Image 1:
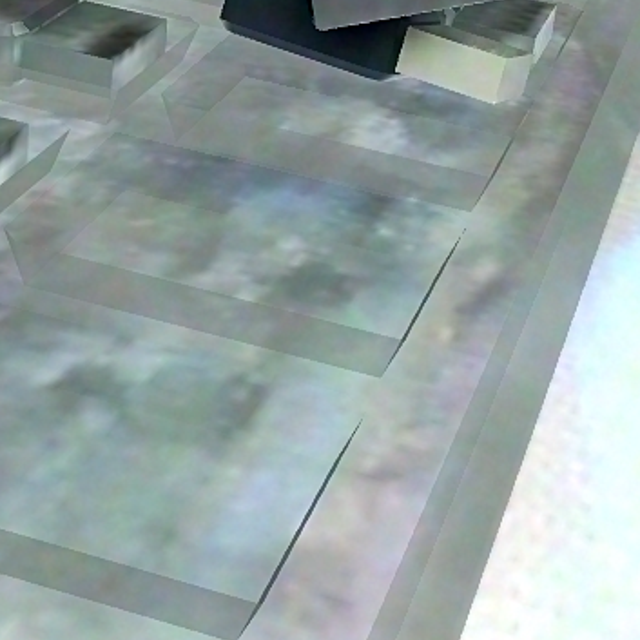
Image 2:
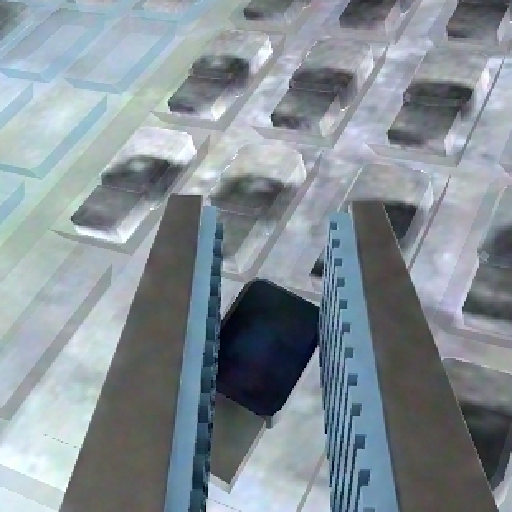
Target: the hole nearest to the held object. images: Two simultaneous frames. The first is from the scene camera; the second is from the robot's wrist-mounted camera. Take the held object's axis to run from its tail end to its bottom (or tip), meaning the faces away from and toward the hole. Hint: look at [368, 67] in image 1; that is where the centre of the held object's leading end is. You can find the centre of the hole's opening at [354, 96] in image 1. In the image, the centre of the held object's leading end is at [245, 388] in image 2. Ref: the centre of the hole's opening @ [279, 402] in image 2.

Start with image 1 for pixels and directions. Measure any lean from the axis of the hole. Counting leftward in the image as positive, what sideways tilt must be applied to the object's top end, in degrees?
10°
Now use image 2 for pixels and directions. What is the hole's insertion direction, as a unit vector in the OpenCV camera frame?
[0.21, 0.77, 0.60]
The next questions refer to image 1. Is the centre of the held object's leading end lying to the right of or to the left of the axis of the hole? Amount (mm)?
Right, 1.0 mm
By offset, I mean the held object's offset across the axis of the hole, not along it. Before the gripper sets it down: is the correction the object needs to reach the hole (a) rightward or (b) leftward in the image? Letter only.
b
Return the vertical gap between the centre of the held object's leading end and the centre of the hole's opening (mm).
5.3 mm
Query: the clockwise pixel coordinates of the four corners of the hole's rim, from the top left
[155, 99], [238, 28], [537, 94], [492, 177]
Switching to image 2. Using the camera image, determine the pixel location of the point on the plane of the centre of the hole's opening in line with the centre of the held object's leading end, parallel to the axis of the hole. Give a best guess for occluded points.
[253, 408]
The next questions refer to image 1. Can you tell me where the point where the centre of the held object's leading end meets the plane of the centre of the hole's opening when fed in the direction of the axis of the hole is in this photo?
[363, 115]
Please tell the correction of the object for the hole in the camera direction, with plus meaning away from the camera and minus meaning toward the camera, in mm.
+4.0 mm
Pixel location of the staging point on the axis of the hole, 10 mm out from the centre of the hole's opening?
[363, 7]
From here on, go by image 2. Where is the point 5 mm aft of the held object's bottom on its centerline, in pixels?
[245, 374]
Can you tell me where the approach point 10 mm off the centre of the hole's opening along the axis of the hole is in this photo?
[264, 363]
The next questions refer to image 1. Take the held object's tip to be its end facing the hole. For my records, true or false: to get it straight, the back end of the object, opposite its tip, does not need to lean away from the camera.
True
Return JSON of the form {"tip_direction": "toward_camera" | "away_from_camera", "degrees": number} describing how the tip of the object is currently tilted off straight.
{"tip_direction": "toward_camera", "degrees": 17}
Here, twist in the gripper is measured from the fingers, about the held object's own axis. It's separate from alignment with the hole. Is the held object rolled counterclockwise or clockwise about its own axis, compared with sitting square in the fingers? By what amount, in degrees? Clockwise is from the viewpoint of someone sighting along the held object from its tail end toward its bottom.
Clockwise, 29 degrees
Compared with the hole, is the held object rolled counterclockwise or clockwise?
Clockwise
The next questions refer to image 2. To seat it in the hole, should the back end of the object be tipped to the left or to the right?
left
